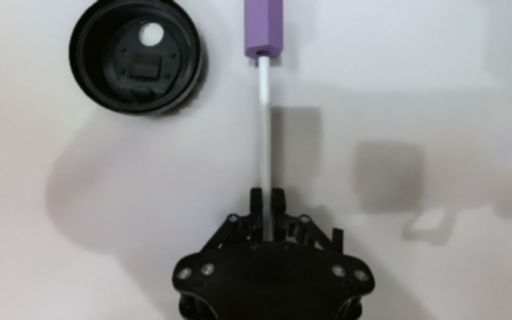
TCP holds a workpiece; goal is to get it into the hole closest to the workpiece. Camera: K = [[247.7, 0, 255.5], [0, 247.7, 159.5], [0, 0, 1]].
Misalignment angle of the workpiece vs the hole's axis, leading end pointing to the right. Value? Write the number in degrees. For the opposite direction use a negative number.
0

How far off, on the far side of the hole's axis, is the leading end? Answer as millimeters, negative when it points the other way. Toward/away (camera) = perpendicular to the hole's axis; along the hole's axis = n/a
1.6

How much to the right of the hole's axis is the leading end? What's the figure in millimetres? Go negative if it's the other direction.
0.4

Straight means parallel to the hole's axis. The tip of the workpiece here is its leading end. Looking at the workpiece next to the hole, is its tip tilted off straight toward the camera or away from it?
Its tip is tilted off toward the camera.

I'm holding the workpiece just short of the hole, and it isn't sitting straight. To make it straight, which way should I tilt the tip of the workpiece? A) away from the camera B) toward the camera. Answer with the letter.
A

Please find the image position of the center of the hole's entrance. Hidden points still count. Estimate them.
(263, 53)

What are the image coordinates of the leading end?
(264, 58)

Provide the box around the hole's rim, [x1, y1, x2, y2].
[256, 50, 270, 56]

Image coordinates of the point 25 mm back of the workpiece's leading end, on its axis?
(264, 95)

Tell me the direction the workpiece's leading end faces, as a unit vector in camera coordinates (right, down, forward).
[-0.01, -1.00, -0.04]

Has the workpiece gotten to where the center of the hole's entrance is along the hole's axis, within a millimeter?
No

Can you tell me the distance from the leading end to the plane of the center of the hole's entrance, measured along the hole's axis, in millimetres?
3.0 mm

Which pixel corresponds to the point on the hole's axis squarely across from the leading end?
(263, 57)

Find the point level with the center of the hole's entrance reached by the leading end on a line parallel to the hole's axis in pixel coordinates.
(264, 54)

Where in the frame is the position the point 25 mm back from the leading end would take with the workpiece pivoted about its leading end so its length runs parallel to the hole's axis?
(264, 94)
